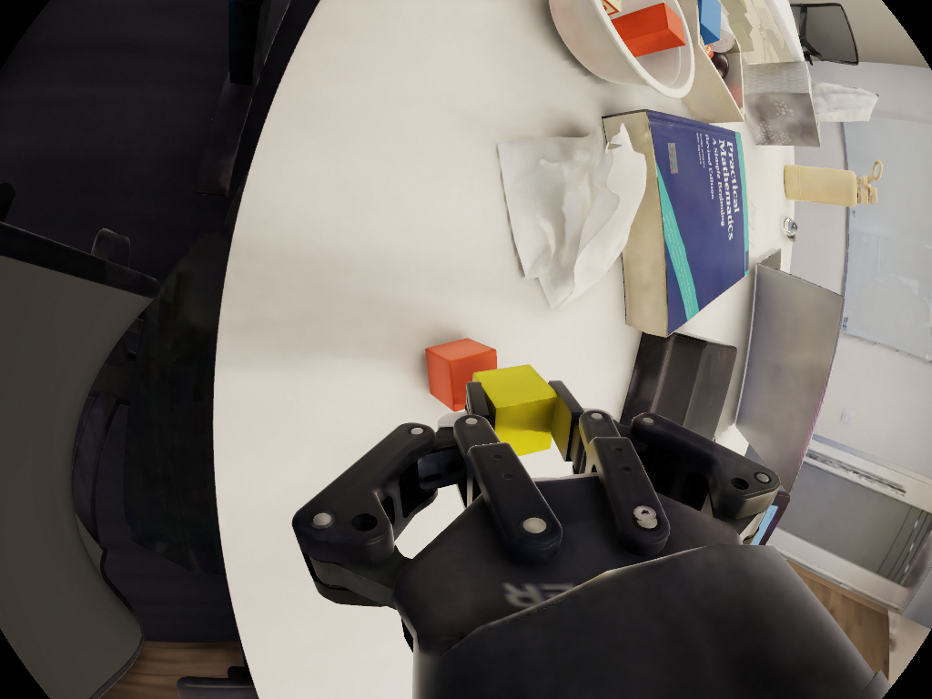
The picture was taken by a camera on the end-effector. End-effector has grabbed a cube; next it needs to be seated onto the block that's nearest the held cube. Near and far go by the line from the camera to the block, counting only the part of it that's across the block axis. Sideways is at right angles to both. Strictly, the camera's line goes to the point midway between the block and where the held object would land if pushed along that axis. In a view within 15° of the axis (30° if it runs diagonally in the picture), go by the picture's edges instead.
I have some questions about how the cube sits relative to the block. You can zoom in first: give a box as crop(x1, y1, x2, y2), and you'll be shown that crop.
crop(400, 330, 550, 480)
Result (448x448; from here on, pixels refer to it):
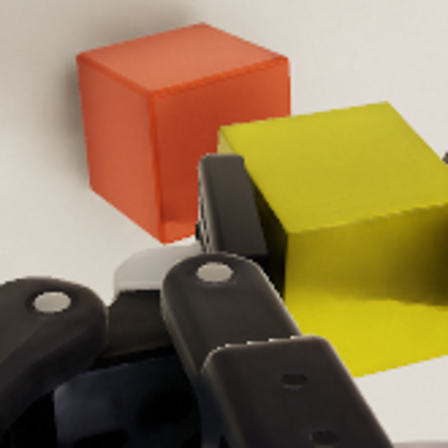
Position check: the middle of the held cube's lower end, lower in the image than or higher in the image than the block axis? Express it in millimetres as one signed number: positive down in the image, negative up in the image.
0
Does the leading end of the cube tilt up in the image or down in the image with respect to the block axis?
up
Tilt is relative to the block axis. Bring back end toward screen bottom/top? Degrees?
Toward screen top, 16°
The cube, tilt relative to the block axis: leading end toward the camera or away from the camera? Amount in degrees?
6° away
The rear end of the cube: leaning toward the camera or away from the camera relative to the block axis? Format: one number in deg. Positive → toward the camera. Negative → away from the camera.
+6
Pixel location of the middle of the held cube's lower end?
(300, 192)
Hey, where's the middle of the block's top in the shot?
(228, 152)
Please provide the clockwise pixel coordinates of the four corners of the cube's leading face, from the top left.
(217, 125), (388, 99), (372, 250), (215, 281)
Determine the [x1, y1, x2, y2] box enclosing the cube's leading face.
[215, 99, 388, 281]
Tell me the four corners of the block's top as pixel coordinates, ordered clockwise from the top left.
(150, 95), (292, 55), (297, 202), (163, 250)
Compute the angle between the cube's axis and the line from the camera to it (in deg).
40
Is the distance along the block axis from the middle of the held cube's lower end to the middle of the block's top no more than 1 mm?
no
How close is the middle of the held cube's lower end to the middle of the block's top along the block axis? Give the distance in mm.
21 mm
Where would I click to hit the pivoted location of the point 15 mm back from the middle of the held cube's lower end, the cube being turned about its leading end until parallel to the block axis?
(358, 224)
